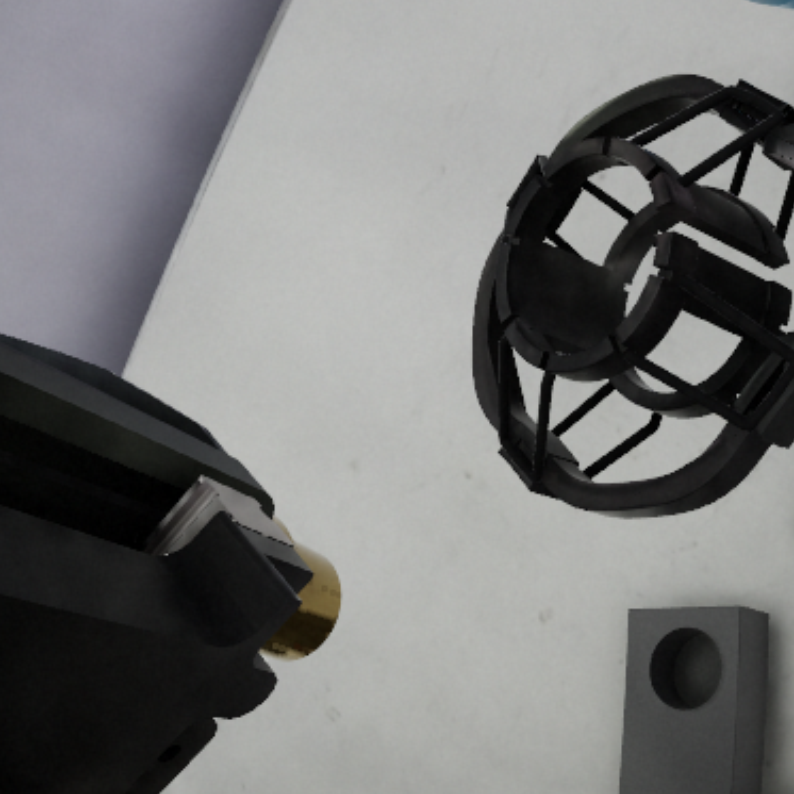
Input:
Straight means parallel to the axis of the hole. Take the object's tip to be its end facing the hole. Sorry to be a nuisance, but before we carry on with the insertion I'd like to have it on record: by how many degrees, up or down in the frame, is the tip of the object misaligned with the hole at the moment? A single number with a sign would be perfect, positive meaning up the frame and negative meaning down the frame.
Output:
-9°

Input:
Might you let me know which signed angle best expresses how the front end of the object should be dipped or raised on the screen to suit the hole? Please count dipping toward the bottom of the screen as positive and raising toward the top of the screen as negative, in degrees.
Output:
-9°

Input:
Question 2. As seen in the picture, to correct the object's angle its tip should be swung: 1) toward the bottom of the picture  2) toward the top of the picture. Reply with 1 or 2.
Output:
2

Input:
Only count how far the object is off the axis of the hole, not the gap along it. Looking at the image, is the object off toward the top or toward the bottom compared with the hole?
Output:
It's off toward the top of the image.

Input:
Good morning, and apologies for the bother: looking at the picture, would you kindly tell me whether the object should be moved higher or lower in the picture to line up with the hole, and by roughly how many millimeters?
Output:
Lower, by 1 mm

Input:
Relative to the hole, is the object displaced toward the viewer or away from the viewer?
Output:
Away from the viewer

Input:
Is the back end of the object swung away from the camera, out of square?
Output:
No
